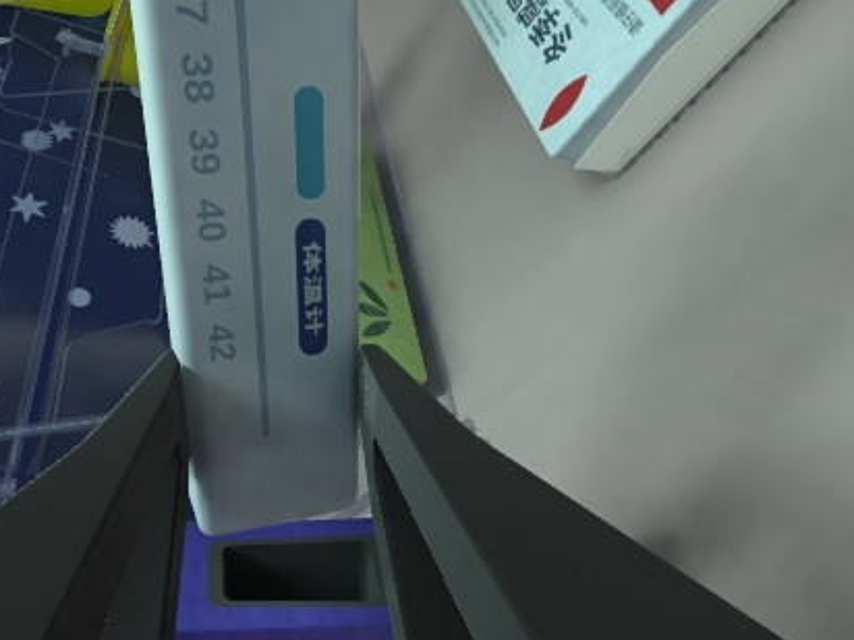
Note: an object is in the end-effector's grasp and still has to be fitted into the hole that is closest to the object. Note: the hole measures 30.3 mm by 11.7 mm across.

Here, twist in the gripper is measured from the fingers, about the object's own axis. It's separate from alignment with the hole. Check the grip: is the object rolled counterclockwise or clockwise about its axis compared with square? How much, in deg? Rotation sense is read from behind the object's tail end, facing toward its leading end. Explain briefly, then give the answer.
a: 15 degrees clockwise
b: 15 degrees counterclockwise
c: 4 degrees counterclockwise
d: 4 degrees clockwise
Across its leading end, its midline runs from [202, 526] to [346, 490]
Square in the fingers, that would run from [200, 510] to [351, 506]
So it's rolled about 15° counterclockwise
Answer: b
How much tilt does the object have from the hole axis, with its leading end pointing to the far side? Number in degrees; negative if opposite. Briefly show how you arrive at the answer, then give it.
If it were straight, the object would be seen about 32° from end-on
It's seen about 42° from end-on
Its tail end leans 42 - 32 = 10° to the far side, so its leading end points to the near side
Answer: -10
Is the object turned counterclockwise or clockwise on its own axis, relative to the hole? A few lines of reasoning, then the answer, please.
Across its leading end, its midline runs from [202, 526] to [346, 490]
Matched to the hole, that would run from [200, 511] to [351, 505]
So it's rolled about 14° counterclockwise
Answer: counterclockwise
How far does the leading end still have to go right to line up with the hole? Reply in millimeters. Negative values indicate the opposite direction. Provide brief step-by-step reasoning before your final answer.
Leading end at [275, 508], hole at [297, 572]
Gap along the axis ≈ 21.6 mm
Pushed straight in, it lands at [280, 572]
Its miss has a component of 17.4 px left
Scale that way ≈ 5.06 px/mm
Offset = 17.4 / 5.06 = 3.4 mm
Answer: 3.4
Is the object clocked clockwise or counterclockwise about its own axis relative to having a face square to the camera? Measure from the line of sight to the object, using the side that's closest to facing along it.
counterclockwise
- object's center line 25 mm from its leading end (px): [269, 396]
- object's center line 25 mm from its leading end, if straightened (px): [269, 416]
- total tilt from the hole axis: 10 degrees
